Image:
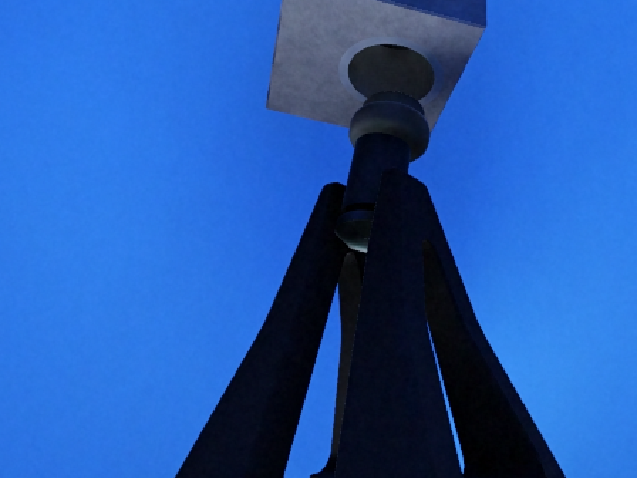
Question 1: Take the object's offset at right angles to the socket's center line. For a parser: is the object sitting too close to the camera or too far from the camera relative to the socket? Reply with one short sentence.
It is too far from the camera.
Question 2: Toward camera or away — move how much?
2.1 mm toward the camera.
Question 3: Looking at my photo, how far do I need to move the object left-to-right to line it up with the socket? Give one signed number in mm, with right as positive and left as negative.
-1.5 mm
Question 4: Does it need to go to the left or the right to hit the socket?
left
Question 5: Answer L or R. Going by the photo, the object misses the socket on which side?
R
